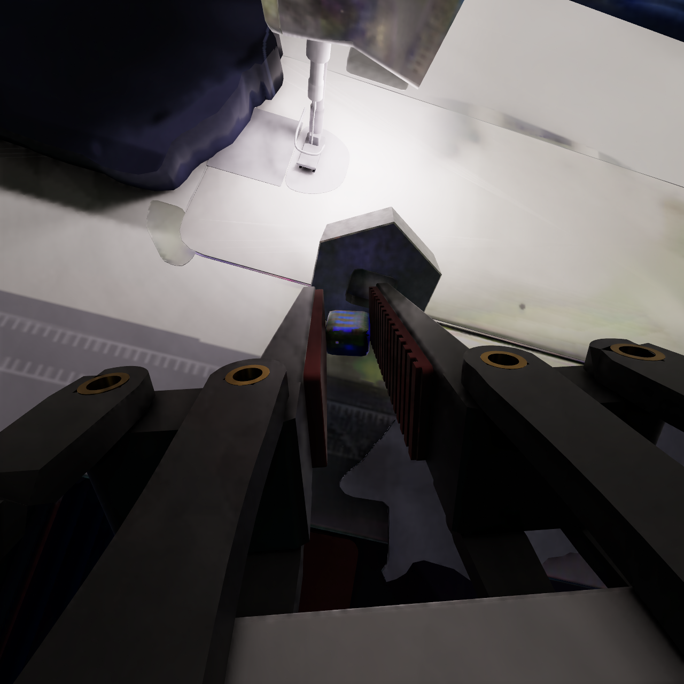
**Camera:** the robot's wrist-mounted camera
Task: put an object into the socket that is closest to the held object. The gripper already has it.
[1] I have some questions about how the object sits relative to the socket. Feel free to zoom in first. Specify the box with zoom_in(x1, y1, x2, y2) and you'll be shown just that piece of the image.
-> zoom_in(320, 240, 450, 370)
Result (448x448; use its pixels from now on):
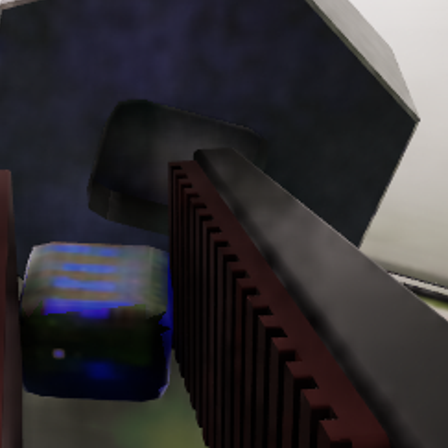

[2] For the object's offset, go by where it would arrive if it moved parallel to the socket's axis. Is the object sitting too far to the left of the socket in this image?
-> Yes

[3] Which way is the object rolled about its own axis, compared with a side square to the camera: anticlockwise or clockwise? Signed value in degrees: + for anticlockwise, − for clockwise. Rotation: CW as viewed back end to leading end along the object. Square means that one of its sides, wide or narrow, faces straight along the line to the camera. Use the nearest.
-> +5

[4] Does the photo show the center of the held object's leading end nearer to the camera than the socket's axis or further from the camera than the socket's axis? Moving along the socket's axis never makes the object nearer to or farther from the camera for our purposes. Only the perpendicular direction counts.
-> Further

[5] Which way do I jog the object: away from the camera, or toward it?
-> toward

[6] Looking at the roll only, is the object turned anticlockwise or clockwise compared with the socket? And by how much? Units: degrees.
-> Anticlockwise, 14°

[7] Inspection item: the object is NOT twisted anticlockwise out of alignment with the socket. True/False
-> False

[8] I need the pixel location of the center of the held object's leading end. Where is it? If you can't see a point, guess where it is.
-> (100, 287)

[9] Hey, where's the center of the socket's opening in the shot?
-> (175, 175)

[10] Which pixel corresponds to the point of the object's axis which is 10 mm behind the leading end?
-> (94, 337)

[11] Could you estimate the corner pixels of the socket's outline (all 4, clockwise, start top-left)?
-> (114, 91), (277, 135), (231, 252), (79, 212)

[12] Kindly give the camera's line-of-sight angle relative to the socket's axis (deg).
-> 27°

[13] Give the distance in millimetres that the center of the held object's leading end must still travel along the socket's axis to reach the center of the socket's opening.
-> 18.0 mm

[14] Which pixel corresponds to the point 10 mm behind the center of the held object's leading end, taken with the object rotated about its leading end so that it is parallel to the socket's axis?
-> (94, 336)

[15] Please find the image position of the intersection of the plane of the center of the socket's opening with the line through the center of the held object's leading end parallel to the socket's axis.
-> (109, 213)
